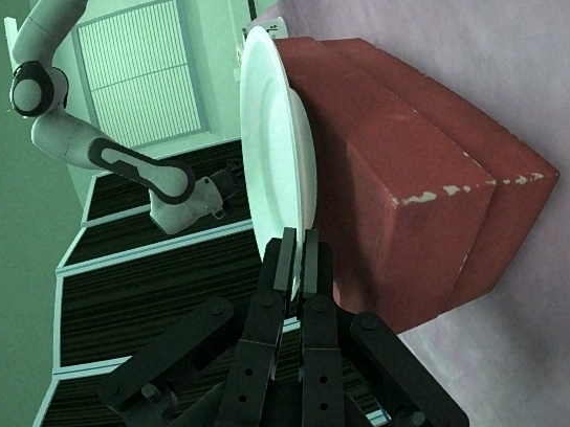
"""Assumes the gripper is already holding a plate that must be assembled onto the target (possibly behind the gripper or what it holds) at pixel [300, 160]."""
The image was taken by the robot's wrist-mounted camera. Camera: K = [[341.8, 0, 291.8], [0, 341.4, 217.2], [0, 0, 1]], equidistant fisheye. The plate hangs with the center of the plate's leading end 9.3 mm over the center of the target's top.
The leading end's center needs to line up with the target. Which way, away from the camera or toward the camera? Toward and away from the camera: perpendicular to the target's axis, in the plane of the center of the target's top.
Away

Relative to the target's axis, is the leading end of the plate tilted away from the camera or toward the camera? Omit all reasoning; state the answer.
Away

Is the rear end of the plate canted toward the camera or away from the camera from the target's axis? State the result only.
Toward

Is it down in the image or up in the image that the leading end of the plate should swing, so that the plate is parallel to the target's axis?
Up
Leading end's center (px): (292, 162)
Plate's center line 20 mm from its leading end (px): (262, 165)
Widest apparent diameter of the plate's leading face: 151 px
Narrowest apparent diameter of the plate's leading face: 40 px
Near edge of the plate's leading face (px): (316, 157)
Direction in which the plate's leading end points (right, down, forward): [0.96, -0.14, 0.23]
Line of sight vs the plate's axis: 75.6°
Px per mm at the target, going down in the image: 1.4
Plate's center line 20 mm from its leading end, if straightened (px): (262, 169)
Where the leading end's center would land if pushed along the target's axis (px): (305, 159)
